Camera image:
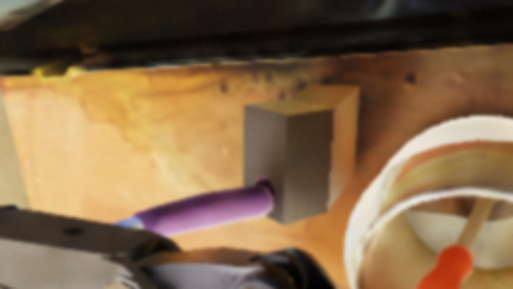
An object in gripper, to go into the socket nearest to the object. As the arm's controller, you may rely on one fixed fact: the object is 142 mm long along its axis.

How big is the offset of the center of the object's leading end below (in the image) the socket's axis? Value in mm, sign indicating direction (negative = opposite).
2.8

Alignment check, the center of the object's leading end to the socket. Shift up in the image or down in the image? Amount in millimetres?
Up, 2.8 mm

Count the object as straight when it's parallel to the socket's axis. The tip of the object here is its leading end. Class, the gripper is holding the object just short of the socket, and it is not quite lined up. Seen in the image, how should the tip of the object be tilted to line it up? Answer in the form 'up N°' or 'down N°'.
up 3°

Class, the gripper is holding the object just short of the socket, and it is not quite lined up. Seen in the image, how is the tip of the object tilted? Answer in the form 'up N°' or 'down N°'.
down 3°

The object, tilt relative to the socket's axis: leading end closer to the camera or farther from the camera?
Farther
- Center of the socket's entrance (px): [265, 192]
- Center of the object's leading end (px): [261, 200]
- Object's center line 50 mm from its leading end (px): [172, 216]
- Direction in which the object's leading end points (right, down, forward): [0.67, -0.08, 0.73]
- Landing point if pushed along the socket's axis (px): [266, 199]
